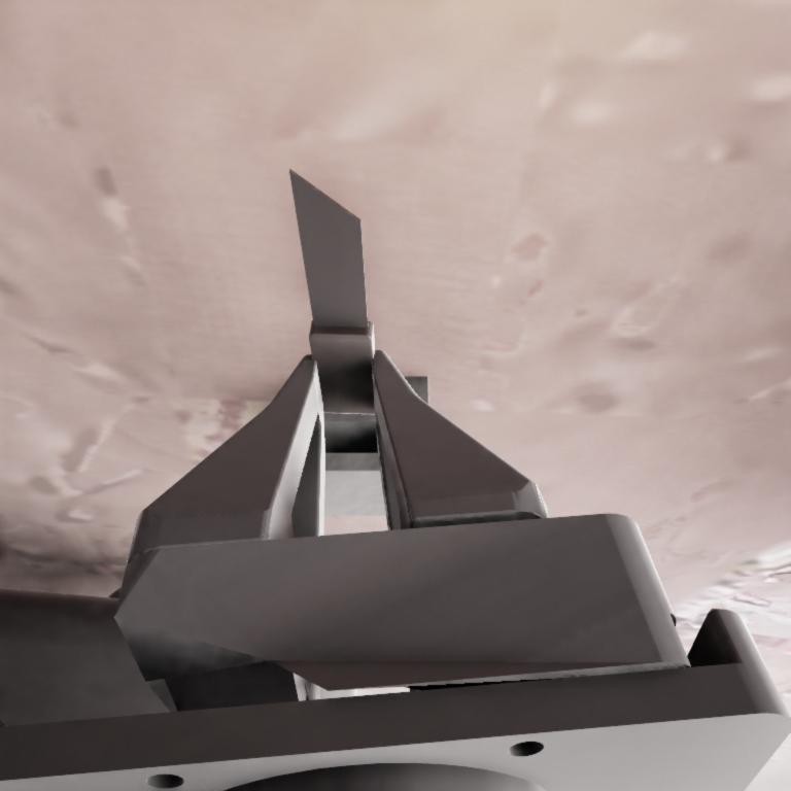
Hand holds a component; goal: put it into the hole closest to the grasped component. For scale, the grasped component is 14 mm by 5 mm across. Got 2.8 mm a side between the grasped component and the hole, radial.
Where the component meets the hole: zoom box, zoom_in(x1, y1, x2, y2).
zoom_in(220, 250, 470, 500)
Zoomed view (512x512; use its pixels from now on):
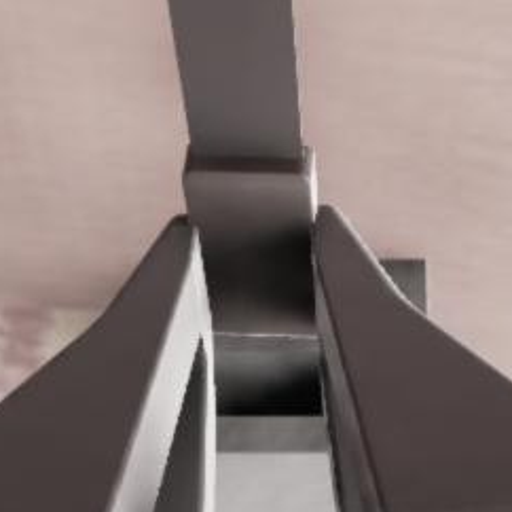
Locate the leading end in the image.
[266, 322]
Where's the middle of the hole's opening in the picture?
[274, 383]
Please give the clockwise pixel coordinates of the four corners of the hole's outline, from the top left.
[205, 351], [347, 351], [346, 416], [199, 416]
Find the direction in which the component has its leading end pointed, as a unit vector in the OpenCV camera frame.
[0.02, 0.60, 0.80]
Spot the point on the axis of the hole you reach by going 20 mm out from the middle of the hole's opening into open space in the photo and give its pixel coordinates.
[264, 293]
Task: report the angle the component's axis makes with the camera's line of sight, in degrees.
36
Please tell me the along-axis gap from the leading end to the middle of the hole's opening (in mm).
18.5
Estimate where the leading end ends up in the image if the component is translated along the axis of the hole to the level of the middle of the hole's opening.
[275, 403]
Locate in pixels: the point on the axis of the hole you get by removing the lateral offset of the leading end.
[265, 301]
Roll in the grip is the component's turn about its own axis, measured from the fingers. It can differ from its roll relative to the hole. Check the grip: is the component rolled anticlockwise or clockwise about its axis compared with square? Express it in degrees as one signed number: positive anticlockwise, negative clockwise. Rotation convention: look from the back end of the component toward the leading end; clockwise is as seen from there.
-8
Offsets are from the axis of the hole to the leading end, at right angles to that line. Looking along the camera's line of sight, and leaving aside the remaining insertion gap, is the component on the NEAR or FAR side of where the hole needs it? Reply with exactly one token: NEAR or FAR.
NEAR
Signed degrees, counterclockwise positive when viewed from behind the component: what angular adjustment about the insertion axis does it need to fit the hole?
+2
